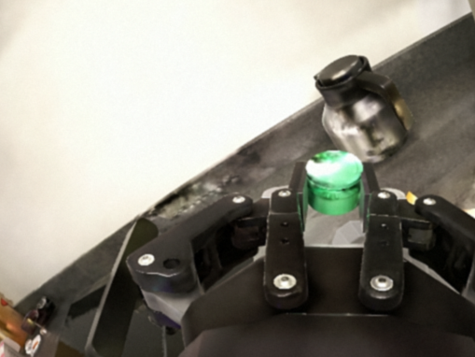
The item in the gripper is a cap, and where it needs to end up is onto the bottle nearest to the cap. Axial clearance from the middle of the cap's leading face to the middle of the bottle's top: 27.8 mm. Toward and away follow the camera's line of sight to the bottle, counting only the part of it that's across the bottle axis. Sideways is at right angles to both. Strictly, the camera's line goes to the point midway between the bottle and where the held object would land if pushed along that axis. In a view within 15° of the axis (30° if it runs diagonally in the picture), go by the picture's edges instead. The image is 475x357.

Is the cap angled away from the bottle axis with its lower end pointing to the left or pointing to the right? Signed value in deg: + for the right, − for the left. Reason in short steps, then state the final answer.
Lower end at (333, 195)
10 mm back along its center line: (333, 181)
If it were straight, that would be at (325, 183)
The difference has a component of 7.9 px to the right
At about 1.89 px/mm, that's 7.9 / 1.89 = 4.2 mm
Its upper end leans asin(4.2 / 10) = 25° that way, so its lower end points to the left
Answer: -25
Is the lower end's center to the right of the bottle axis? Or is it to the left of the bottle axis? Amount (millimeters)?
Right, 6.2 mm
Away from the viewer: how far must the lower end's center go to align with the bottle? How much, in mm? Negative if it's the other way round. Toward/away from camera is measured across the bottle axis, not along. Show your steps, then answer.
Lower end at (333, 195), bottle at (350, 236)
Gap along the axis ≈ 27.8 mm
Pushed straight on, it lands at (354, 224)
Its miss has a component of 7.3 px away from the viewer
Scale that way ≈ 1.19 px/mm
Offset = 7.3 / 1.19 = 6.1 mm
Answer: -6.1
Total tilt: 27°
